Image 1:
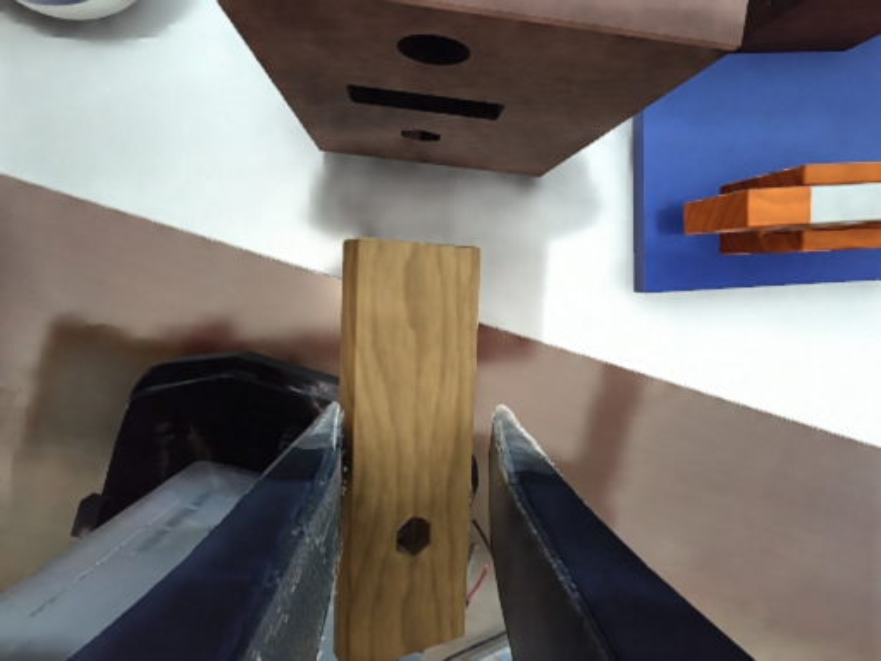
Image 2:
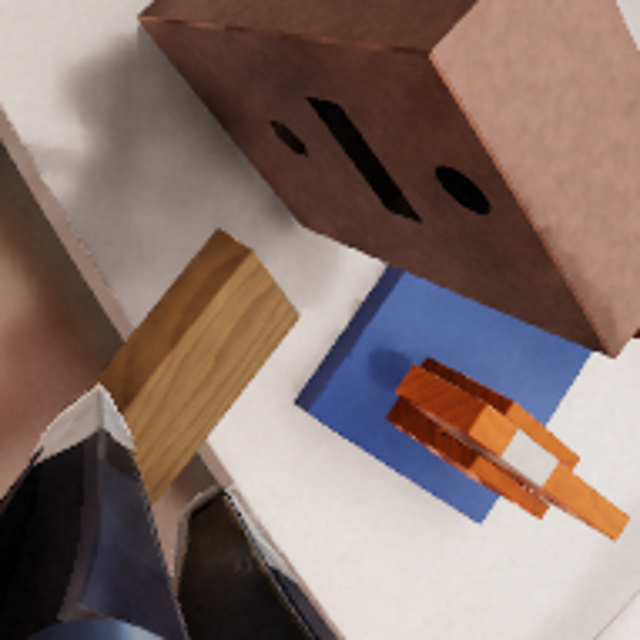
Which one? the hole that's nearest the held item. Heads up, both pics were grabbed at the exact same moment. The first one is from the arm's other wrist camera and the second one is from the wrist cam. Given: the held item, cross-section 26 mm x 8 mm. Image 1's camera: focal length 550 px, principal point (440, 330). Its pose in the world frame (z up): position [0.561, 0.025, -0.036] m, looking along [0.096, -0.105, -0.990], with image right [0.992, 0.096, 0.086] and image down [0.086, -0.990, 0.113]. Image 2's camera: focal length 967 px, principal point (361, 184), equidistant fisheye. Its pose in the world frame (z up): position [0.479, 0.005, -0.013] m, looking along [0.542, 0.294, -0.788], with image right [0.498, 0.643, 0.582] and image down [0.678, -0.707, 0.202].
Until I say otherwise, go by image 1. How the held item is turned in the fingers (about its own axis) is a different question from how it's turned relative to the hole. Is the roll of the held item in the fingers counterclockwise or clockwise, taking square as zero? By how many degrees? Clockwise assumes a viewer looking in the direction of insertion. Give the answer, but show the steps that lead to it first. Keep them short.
Across its leading end, its midline runs from (349, 237) to (471, 248)
Square in the fingers, that would run from (345, 240) to (482, 246)
So it's rolled about 27° clockwise
So: 27° clockwise
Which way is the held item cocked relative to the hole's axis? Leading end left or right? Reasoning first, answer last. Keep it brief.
Leading end at (414, 243)
50 mm back along its center line: (405, 499)
If it were straight, that would be at (390, 495)
The difference has a component of 15.8 px right
At about 5.05 px/mm, that's 15.8 / 5.05 = 3.1 mm
Its rear end leans asin(3.1 / 50) = 4° that way, so its leading end points left
So: left
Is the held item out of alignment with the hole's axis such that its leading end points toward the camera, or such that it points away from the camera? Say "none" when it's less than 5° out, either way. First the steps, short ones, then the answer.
Leading end at (414, 243)
50 mm back along its center line: (405, 499)
If it were straight, that would be at (390, 495)
The difference has a component of 3.9 px toward the camera
At about 2.08 px/mm, that's 3.9 / 2.08 = 1.9 mm
Its rear end leans asin(1.9 / 50) = 2° that way, so its leading end points away from the camera
So: none
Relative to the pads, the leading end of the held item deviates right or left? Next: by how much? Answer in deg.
0°
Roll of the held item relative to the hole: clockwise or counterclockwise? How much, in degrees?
26° clockwise
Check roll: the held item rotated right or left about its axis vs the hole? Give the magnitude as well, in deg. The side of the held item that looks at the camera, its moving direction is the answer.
26° right
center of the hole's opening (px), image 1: (425, 103)
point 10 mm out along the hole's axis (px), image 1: (420, 158)
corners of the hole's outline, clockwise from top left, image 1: (345, 84), (506, 104), (496, 120), (351, 102)
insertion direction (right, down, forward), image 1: [0.10, -0.99, -0.10]
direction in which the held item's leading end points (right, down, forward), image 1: [0.04, -1.00, -0.07]
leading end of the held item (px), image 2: (262, 273)
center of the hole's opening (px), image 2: (365, 161)
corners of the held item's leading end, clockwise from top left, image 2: (217, 225), (255, 249), (303, 317), (268, 294)
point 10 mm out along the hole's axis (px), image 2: (326, 203)
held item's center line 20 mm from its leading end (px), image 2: (185, 371)
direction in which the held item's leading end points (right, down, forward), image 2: [0.59, -0.75, 0.29]
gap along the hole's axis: 25.7 mm
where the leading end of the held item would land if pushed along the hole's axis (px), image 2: (365, 162)
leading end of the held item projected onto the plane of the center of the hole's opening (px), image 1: (427, 104)
